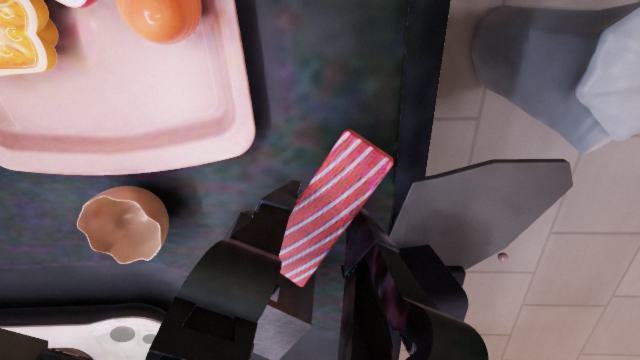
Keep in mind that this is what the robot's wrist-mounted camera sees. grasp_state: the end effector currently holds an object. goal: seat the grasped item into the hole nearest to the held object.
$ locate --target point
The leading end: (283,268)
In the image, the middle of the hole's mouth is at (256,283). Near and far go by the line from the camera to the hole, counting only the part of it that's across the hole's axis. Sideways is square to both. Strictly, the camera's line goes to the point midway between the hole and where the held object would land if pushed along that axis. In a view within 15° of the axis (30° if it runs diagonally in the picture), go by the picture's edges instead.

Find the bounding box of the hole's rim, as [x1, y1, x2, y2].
[229, 264, 280, 302]

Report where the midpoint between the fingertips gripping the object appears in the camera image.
(323,205)

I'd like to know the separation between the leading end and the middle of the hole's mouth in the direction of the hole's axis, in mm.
12.6 mm

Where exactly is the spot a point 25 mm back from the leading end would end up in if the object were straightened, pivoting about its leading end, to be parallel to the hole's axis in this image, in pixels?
(310,235)

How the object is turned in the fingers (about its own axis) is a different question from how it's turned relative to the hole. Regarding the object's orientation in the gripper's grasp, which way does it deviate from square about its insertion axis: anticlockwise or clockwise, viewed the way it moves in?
Clockwise

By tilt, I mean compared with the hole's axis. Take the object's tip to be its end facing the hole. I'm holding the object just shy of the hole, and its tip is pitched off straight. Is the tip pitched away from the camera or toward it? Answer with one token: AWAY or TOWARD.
TOWARD

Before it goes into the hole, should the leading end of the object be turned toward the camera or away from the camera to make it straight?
away

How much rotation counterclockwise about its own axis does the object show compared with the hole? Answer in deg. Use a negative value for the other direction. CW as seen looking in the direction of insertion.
-15

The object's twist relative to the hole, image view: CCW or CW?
CW

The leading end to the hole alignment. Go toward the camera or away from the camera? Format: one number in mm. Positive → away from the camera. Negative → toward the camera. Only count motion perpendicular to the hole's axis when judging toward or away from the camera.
-5.9

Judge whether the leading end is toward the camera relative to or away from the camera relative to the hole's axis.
away
